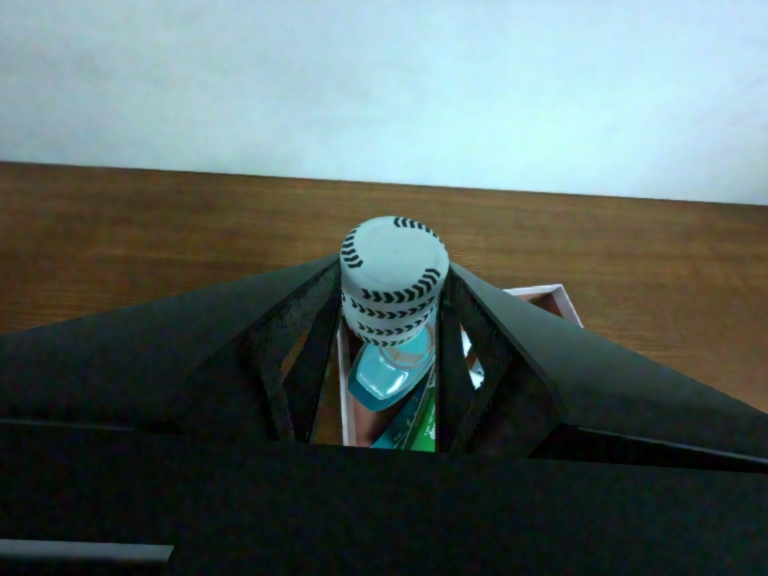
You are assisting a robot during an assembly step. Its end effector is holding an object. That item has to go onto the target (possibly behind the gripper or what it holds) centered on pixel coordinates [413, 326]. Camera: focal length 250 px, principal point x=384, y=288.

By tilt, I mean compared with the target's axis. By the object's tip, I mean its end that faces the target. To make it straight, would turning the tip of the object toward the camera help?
No
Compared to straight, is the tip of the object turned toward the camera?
Yes
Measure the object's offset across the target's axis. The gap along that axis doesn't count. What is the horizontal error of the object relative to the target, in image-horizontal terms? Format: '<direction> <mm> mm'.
left 12.9 mm
